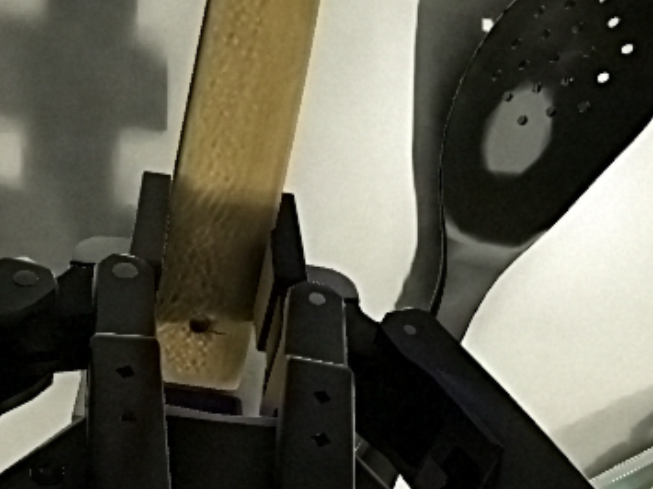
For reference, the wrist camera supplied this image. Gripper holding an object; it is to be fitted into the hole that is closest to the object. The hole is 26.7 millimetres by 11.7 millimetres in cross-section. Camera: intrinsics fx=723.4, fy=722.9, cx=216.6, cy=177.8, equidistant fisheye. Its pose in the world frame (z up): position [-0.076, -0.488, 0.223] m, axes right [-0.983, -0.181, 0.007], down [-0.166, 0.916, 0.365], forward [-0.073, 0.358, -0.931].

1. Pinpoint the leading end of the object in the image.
[189, 376]

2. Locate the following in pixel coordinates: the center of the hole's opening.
[184, 405]

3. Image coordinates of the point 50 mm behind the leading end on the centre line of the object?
[225, 195]

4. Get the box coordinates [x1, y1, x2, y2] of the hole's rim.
[128, 383, 237, 427]

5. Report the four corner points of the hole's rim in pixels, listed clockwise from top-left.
[132, 383], [236, 397], [237, 427], [128, 412]

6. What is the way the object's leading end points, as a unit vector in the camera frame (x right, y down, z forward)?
[-0.18, 0.93, 0.31]

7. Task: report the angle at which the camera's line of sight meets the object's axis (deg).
56°

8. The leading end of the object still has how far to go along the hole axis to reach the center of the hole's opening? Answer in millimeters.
3 mm

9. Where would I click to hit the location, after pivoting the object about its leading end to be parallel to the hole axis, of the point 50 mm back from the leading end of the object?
[226, 200]

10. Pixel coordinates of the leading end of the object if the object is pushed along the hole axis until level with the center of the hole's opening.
[187, 384]

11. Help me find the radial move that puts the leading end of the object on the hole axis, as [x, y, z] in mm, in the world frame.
[0.6, 0.0, 8.7]

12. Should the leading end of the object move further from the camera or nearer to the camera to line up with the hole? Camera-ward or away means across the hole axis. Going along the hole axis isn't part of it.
Nearer

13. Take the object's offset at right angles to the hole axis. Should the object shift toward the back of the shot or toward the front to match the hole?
Toward the front

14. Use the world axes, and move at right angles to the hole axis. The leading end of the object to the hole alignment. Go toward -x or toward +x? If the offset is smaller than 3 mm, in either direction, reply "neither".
neither

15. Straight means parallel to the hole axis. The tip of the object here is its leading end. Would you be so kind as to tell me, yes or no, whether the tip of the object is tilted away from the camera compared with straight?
No

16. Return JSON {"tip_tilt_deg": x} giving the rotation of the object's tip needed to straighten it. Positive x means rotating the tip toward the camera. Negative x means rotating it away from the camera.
{"tip_tilt_deg": -3}

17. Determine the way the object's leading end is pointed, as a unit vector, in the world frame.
[0.00, 1.00, 0.05]
